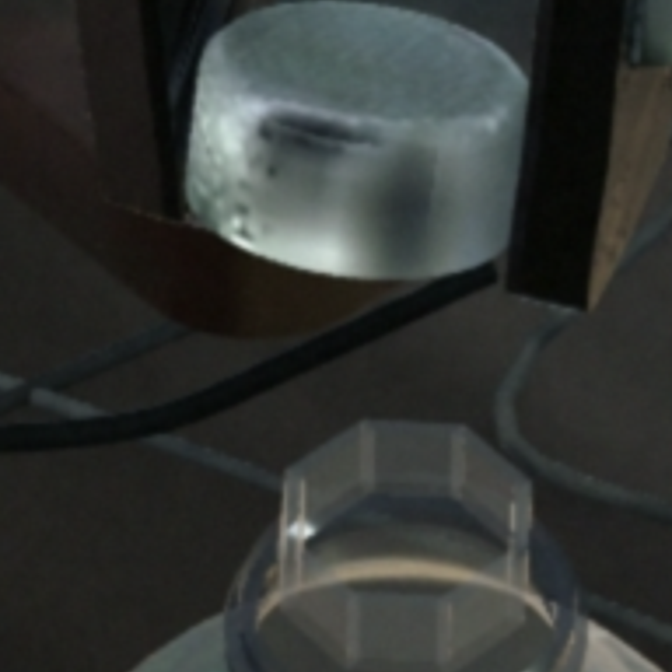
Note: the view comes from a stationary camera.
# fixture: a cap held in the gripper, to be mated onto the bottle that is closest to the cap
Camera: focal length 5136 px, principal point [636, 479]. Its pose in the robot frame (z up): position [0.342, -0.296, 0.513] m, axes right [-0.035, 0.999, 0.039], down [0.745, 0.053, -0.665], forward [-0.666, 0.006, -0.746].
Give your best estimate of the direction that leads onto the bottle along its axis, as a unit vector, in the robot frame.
[0.00, 0.00, -1.00]

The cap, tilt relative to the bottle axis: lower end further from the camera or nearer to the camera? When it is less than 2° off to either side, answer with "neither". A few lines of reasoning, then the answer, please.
If it were straight, the cap would be seen about 45° from end-on
It's seen about 66° from end-on
Its upper end leans 66 - 45 = 21° further from the camera, so its lower end points nearer to the camera
Answer: Nearer

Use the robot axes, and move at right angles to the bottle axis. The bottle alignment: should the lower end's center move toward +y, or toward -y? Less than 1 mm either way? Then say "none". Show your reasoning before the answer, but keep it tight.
Move to the right ≈ 4.4 mm, along [-0.07, 1.00, 0.00]
Move further from the camera ≈ -4.0 mm, along [-1.00, -0.07, 0.00]
y: 4.4 × 1.0 + -4.0 × -0.07 = 4.7 mm
Answer: +y

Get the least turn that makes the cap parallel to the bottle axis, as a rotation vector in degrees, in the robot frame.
[6, 21, 0]

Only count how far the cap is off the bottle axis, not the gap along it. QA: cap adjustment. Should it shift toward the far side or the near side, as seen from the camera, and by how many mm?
Near side, 4.0 mm

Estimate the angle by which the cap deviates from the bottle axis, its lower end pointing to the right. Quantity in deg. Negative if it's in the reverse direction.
-7

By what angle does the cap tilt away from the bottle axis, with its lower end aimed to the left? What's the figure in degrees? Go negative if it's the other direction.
7

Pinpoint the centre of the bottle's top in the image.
[406, 513]

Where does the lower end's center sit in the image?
[350, 202]

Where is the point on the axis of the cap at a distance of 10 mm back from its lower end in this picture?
[366, 83]

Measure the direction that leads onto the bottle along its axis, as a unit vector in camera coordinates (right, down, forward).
[-0.04, 0.66, 0.75]

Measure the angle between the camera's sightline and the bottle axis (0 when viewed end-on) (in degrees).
41°

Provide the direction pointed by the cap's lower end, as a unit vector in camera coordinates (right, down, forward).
[-0.14, 0.88, 0.46]

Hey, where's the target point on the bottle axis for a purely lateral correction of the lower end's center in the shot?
[408, 240]

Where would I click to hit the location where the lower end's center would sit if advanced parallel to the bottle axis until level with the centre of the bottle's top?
[351, 476]

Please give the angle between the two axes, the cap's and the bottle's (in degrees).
22°
